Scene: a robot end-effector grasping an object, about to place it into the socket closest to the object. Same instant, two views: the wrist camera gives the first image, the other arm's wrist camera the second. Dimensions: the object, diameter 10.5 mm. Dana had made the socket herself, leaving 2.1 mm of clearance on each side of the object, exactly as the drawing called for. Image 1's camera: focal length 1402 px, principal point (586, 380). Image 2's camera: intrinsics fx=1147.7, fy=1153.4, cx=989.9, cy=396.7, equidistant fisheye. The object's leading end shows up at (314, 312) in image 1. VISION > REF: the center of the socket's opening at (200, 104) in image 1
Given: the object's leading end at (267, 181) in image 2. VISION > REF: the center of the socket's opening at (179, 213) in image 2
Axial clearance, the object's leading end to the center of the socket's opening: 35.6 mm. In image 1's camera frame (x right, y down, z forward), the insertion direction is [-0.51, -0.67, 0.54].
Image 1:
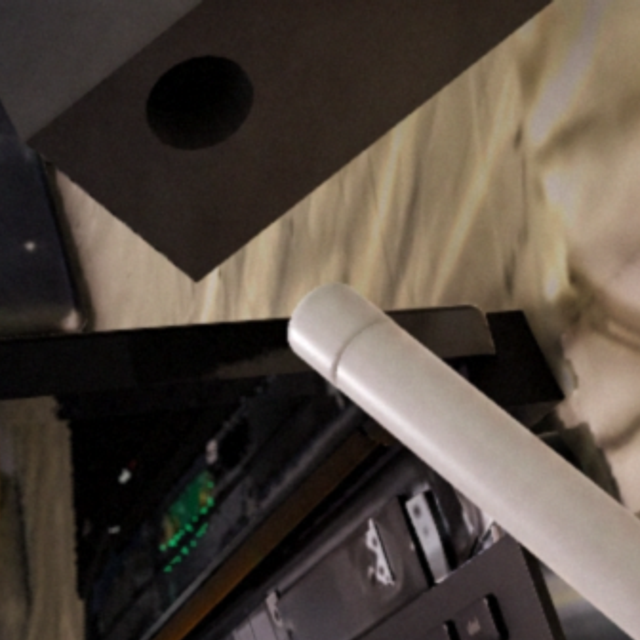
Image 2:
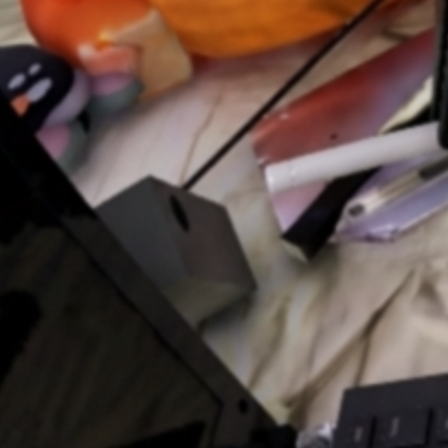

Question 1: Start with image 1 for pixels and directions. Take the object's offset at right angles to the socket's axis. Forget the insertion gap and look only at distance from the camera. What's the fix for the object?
Move it toward the camera.
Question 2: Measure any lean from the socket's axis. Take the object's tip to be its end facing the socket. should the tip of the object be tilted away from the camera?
yes
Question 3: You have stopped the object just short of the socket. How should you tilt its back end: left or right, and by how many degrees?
Left, 15°
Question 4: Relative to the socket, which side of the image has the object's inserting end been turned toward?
Left
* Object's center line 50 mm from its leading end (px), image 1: (615, 561)
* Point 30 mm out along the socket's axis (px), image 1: (290, 243)
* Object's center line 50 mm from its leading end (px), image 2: (399, 145)
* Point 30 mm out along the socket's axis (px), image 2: (249, 174)
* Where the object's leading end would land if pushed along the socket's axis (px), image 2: (182, 228)
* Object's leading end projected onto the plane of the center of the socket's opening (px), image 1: (208, 145)
